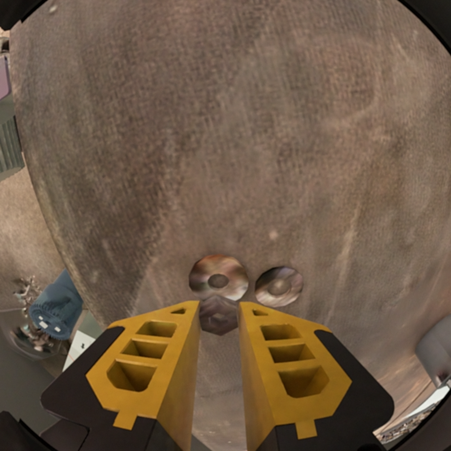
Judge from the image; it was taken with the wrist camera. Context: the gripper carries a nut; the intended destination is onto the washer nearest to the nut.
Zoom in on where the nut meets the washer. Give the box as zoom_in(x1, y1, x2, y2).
zoom_in(150, 210, 280, 340)
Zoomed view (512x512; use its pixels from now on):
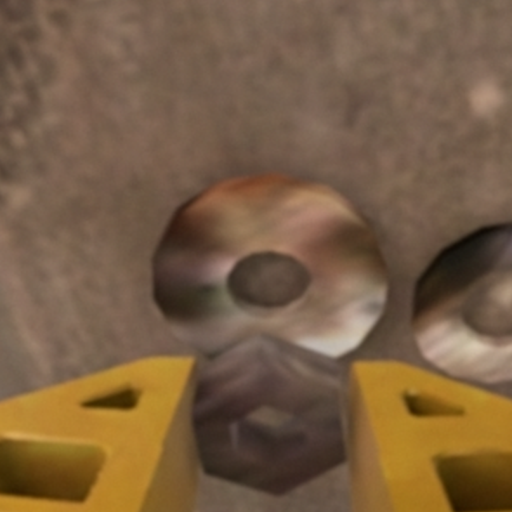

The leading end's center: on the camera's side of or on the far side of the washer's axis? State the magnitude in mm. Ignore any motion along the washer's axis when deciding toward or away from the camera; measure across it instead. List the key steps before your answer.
Leading end at x=270, y=396, washer at x=269, y=285
Gap along the axis ≈ 19.6 mm
Pushed straight on, it lands at x=270, y=288
Its miss has a component of 2.5 px away from the camera
Scale that way ≈ 6.33 px/mm
Offset = 2.5 / 6.33 = 0.4 mm
Answer: far side, 0.4 mm

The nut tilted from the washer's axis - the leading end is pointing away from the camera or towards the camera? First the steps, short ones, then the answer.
If it were straight, the nut would be seen about 44° from end-on
It's seen about 39° from end-on
Its rear end leans 44 - 39 = 5° towards the camera, so its leading end points away from the camera
Answer: away
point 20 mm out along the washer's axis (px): x=269, y=396
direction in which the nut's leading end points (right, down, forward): [-0.01, -0.31, 0.95]
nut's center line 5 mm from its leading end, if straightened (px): x=270, y=429
